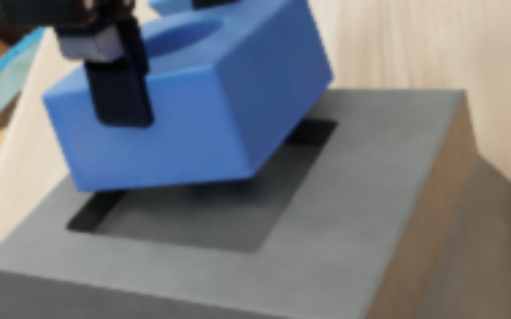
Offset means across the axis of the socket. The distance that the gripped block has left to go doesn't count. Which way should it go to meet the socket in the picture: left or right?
Left
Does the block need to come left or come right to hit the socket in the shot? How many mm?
Left, 5.7 mm
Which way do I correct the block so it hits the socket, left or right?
left
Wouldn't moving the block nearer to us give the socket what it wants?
Yes
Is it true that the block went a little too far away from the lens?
Yes
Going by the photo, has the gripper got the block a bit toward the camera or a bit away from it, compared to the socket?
A bit away from the camera, 8.3 mm.
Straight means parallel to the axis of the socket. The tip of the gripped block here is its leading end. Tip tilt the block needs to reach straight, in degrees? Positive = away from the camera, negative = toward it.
+9°
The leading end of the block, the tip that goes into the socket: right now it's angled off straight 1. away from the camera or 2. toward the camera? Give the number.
2
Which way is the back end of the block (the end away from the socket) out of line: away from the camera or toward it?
Away from the camera
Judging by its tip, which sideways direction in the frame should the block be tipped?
Left
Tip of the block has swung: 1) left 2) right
2
